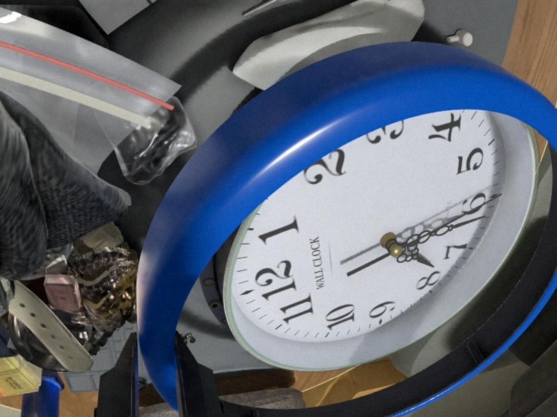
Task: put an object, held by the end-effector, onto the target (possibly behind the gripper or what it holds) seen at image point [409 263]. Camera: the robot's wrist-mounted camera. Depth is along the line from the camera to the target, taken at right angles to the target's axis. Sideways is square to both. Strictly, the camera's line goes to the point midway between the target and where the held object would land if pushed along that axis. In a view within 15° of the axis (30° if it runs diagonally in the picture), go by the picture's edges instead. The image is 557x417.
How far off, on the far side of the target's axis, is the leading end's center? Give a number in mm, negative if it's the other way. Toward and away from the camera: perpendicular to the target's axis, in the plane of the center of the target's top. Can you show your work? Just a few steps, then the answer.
Leading end at (381, 290), target at (409, 263)
Gap along the axis ≈ 17.5 mm
Pushed straight on, it lands at (366, 267)
Its miss has a component of 22.3 px nearer to the camera
Scale that way ≈ 0.98 px/mm
Offset = 22.3 / 0.98 = 22.8 mm
Answer: -22.8

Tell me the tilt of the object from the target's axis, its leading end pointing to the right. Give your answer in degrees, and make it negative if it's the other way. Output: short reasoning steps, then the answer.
Leading end at (381, 290)
20 mm back along its center line: (397, 319)
If it were straight, that would be at (398, 320)
The difference has a component of 1.2 px to the left
At about 2.01 px/mm, that's 1.2 / 2.01 = 0.6 mm
Its back end leans asin(0.6 / 20) = 2° that way, so its leading end points to the right
Answer: 2

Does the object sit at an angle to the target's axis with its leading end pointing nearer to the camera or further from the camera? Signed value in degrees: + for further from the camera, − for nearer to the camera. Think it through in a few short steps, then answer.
If it were straight, the object would be seen about 59° from end-on
It's seen about 55° from end-on
Its back end leans 59 - 55 = 4° nearer to the camera, so its leading end points further from the camera
Answer: 4
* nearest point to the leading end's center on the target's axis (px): (424, 284)
